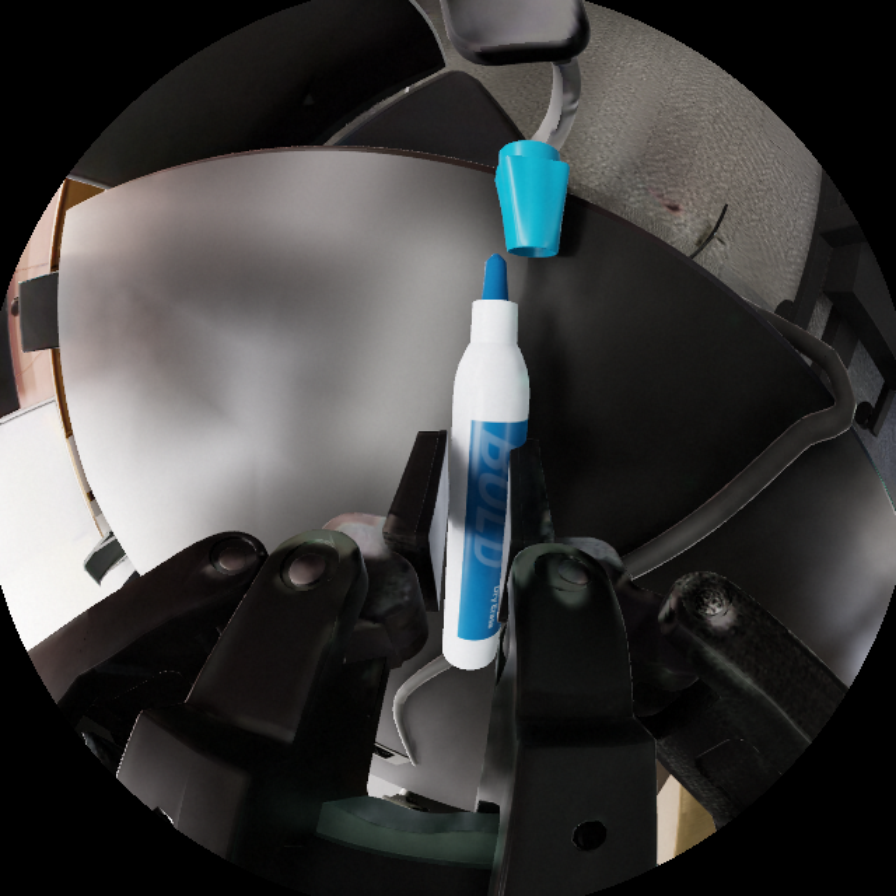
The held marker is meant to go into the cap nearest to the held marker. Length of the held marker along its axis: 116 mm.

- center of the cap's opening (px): [532, 252]
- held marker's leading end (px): [496, 254]
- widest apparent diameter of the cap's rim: 45 px
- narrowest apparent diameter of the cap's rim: 9 px
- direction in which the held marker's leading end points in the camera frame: [0.03, -0.96, -0.26]
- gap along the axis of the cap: 2.0 mm
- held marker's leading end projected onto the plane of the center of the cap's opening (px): [496, 246]

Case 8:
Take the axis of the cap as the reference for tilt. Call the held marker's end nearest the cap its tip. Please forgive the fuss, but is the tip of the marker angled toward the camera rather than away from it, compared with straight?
No

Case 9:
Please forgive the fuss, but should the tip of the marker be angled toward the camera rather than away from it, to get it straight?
Yes

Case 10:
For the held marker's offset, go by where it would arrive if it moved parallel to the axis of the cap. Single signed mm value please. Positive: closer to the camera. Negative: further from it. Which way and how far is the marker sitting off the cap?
4.6
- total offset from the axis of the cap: 9.6 mm
